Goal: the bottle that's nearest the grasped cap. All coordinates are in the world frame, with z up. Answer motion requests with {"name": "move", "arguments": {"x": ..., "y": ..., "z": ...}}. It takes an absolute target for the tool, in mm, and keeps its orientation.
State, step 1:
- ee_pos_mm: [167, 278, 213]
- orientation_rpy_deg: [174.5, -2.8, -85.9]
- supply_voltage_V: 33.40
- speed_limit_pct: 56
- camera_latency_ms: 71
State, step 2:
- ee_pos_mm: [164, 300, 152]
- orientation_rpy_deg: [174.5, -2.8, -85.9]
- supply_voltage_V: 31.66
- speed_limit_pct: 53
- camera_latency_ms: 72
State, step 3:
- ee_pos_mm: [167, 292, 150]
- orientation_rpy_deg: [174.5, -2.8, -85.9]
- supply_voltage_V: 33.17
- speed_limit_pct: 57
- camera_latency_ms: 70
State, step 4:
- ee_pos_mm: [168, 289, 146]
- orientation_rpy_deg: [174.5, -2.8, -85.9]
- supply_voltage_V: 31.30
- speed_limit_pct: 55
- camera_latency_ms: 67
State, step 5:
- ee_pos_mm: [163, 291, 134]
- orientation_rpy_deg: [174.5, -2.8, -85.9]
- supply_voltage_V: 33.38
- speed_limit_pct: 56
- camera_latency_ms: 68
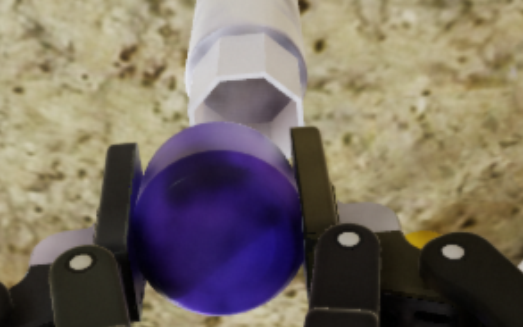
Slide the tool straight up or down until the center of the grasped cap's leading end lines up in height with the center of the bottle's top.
{"name": "move", "arguments": {"x": 163, "y": 291, "z": 108}}
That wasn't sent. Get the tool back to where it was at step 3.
{"name": "move", "arguments": {"x": 167, "y": 292, "z": 150}}
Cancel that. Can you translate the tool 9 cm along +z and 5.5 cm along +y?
{"name": "move", "arguments": {"x": 163, "y": 346, "z": 224}}
